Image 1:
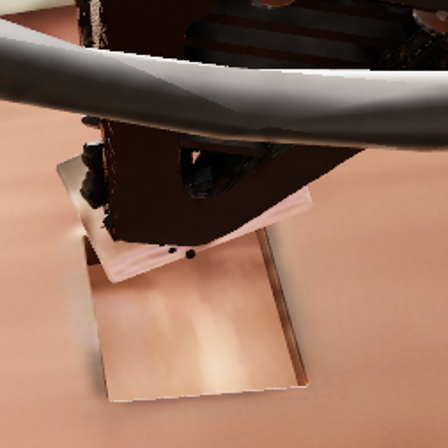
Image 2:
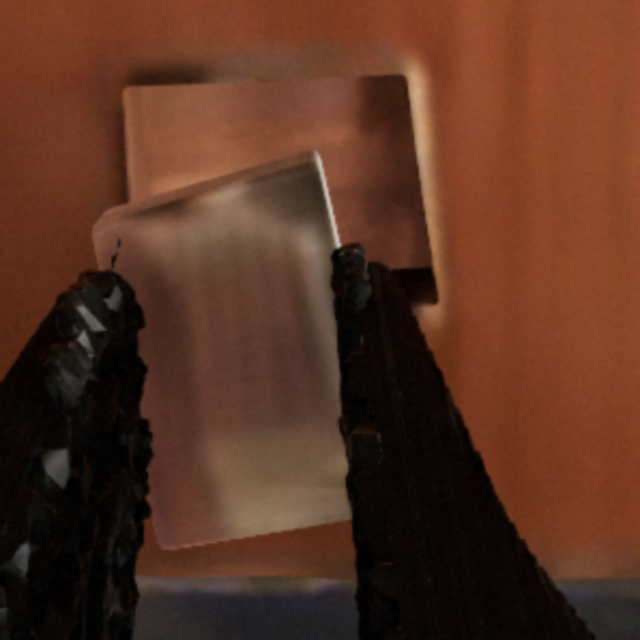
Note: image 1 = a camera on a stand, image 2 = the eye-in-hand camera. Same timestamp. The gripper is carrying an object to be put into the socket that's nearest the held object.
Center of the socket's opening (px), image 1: [187, 304]
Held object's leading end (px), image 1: [188, 198]
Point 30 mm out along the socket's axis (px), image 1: [183, 191]
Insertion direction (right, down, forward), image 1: [0.03, 0.57, 0.82]
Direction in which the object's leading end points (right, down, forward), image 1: [0.24, 0.57, 0.78]
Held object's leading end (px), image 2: [242, 340]
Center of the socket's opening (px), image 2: [271, 199]
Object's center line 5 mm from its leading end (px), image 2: [237, 360]
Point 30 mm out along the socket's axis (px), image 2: [242, 342]
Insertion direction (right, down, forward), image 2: [0.07, -0.34, 0.94]
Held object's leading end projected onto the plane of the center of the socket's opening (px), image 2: [269, 205]
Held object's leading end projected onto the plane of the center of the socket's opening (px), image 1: [191, 305]
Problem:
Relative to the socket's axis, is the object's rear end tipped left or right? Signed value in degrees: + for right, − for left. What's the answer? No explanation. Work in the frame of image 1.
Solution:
-12
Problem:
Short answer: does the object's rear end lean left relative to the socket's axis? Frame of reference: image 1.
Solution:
Yes
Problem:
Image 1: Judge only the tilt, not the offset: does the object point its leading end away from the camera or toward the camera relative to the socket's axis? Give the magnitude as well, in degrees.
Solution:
Toward, 1°
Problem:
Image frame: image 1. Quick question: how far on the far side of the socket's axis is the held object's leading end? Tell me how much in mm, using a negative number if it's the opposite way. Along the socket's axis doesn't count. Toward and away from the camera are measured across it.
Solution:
-0.1
